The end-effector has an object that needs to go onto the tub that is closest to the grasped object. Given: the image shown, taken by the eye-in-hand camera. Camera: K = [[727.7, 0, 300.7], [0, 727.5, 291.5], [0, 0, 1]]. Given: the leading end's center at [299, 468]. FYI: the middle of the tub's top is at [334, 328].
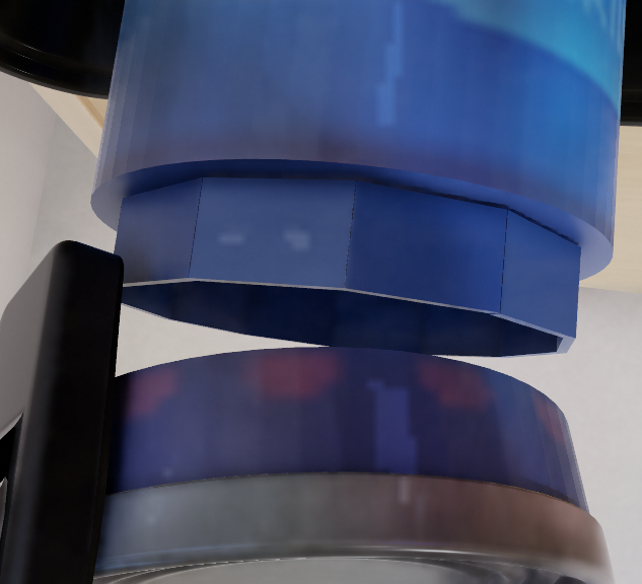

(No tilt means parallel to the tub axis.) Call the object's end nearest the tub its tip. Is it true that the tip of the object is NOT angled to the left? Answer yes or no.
no
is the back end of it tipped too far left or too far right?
right
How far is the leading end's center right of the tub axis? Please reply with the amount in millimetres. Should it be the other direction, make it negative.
-3
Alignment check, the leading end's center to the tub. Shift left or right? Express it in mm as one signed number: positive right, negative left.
+3
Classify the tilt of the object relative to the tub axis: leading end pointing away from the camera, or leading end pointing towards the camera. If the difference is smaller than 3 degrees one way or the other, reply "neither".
Away
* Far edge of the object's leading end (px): [306, 534]
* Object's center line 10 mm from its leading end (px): [301, 541]
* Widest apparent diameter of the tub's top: 470 px
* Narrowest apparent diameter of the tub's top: 55 px
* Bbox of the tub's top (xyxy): [107, 281, 574, 359]
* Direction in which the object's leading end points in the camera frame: [-0.03, -0.84, 0.53]
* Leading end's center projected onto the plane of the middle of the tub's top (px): [316, 326]
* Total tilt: 24.9 degrees
